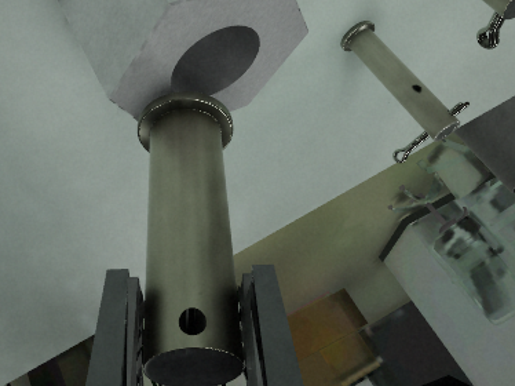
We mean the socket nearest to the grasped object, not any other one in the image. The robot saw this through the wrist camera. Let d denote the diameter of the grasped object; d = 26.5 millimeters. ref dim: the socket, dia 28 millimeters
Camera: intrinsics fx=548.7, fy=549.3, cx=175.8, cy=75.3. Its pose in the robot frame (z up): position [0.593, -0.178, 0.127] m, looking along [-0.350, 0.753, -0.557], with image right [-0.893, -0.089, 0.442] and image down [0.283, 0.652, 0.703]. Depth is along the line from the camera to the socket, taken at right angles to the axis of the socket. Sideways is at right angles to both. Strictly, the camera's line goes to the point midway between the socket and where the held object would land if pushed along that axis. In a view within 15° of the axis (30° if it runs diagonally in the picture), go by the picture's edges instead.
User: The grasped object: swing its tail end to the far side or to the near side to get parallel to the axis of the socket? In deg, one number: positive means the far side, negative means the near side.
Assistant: 20
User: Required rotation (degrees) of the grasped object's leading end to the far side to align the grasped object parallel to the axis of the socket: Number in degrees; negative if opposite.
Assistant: -20
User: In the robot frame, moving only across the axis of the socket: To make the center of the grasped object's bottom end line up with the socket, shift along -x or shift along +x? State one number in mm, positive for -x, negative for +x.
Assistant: 11.9
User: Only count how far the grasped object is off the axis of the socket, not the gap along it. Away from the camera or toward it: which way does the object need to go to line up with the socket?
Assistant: toward
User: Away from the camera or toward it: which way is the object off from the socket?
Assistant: away
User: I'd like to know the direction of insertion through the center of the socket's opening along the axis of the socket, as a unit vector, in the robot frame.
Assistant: [0.00, 0.00, -1.00]
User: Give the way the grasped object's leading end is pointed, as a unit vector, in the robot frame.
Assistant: [-0.44, 0.14, -0.89]
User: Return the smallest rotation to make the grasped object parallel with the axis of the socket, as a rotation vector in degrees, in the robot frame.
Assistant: [-8, -26, 0]
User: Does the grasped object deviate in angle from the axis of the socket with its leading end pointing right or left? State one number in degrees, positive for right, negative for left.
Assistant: 19
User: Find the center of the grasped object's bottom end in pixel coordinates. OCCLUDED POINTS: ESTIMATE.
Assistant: (185, 124)
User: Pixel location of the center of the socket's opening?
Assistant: (216, 64)
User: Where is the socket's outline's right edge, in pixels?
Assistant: (258, 36)
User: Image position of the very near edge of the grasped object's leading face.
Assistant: (168, 92)
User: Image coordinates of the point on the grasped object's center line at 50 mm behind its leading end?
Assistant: (191, 296)
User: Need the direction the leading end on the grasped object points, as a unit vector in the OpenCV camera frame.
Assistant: [-0.01, -0.66, 0.76]
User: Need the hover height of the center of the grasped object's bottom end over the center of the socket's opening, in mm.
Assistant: 7.2 mm
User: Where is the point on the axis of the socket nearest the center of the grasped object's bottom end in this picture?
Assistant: (229, 82)
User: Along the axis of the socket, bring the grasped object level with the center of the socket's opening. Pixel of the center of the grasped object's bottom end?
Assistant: (173, 105)
